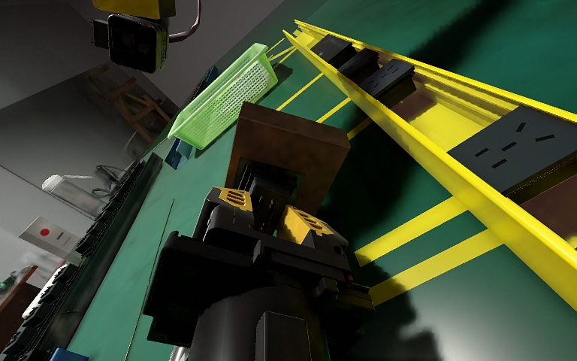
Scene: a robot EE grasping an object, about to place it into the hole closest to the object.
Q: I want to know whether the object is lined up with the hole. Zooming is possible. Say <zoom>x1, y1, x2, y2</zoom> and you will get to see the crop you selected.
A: <zoom>200, 130, 330, 260</zoom>
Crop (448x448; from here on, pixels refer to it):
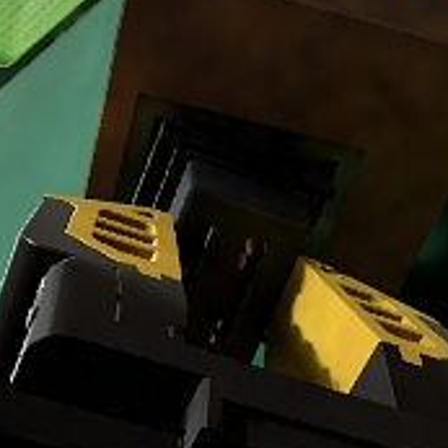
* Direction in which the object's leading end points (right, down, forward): [-0.13, -0.34, 0.93]
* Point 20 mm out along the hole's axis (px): (218, 266)
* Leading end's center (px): (216, 230)
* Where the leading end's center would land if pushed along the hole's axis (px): (219, 206)
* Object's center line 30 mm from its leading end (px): (221, 286)
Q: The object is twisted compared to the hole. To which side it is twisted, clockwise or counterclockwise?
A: Clockwise
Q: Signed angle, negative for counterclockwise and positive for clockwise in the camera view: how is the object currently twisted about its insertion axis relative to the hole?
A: 7°
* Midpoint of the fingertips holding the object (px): (222, 260)
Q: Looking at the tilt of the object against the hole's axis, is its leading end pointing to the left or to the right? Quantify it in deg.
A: Left, 5°
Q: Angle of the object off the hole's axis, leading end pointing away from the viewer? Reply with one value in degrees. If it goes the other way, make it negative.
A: 19
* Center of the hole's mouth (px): (224, 211)
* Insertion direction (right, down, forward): [0.01, -0.62, 0.78]
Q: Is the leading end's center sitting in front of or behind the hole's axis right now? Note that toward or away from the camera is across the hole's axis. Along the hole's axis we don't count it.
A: In front
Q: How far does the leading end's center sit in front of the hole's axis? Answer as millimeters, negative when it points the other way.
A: 2
